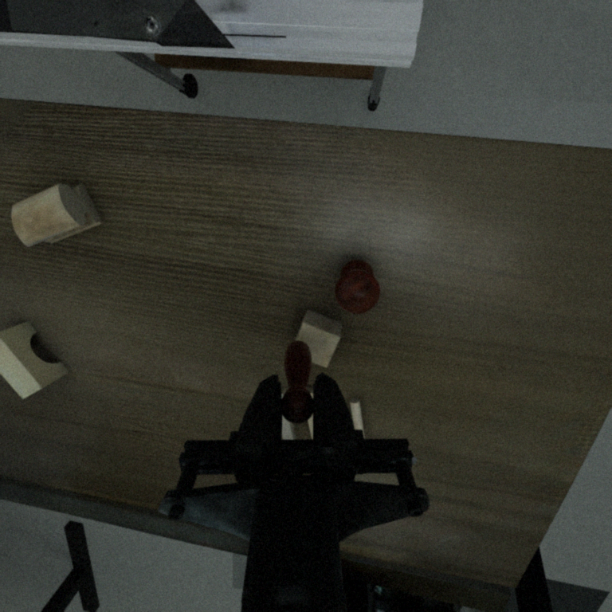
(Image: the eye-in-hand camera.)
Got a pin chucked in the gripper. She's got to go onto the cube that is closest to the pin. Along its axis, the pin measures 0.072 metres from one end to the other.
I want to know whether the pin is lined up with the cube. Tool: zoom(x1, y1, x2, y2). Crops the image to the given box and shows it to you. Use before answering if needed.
zoom(220, 280, 370, 430)
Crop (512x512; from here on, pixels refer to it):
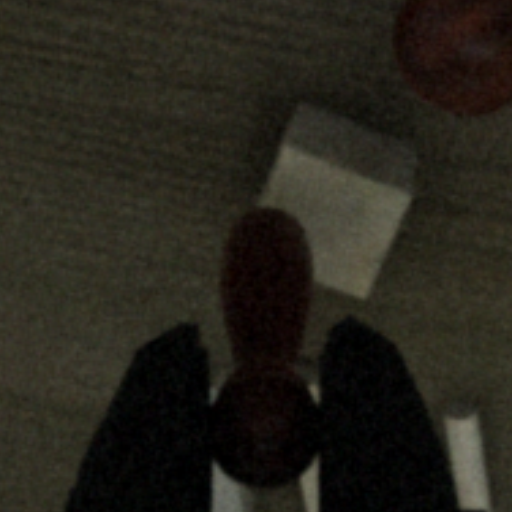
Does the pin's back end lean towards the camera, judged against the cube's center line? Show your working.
If it were straight, the pin would be seen about 29° from end-on
It's seen about 27° from end-on
Its back end leans 29 - 27 = 2° towards the camera, so its leading end points away from the camera
=> yes
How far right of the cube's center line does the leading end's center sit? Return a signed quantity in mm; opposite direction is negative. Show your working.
Leading end at [267, 241], cube at [325, 225]
Gap along the axis ≈ 9.4 mm
Pushed straight on, it lands at [274, 222]
Its miss has a component of 49.5 px left
Scale that way ≈ 4.59 px/mm
Offset = 49.5 / 4.59 = 10.8 mm
=> -10.8
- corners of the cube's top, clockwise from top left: [283, 144], [413, 195], [365, 303], [240, 253]
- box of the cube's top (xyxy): [240, 144, 413, 303]
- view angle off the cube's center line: 27°
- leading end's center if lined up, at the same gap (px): [319, 245]
